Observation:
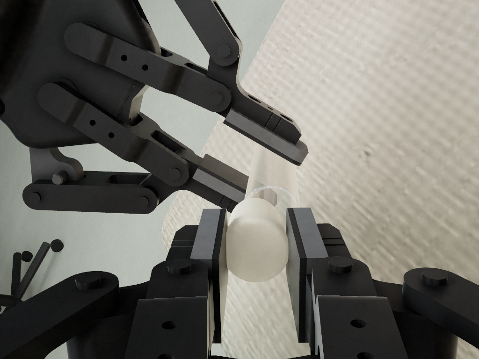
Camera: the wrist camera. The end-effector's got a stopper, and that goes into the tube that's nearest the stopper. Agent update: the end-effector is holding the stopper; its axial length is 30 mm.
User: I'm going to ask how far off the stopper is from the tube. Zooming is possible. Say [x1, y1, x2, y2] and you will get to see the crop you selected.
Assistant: [180, 150, 330, 300]
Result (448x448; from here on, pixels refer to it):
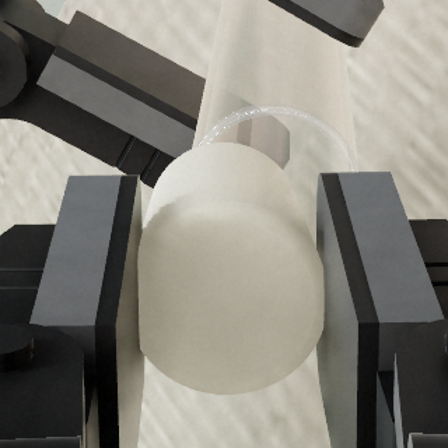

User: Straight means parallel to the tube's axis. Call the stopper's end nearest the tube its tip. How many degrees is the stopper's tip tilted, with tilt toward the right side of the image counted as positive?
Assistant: -3°

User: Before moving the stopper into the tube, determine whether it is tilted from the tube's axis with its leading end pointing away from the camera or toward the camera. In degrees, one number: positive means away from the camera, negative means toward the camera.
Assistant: 3

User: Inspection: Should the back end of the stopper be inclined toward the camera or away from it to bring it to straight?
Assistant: The back end should be inclined 3° away from the camera.

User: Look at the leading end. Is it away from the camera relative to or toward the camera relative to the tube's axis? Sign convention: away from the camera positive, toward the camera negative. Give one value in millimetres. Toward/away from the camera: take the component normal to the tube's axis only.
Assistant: 0.5

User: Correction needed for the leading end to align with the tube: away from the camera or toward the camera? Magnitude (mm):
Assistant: 0.5 mm toward

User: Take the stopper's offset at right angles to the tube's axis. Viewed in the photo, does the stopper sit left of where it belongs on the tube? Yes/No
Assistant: Yes
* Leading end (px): (223,210)
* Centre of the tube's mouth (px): (272,190)
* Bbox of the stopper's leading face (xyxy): [149, 139, 296, 280]
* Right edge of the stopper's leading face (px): (296,216)
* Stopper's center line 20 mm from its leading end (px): (225,269)
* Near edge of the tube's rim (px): (280,116)
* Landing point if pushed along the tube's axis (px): (226,190)
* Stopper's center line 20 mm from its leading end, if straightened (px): (213,278)
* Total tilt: 4°
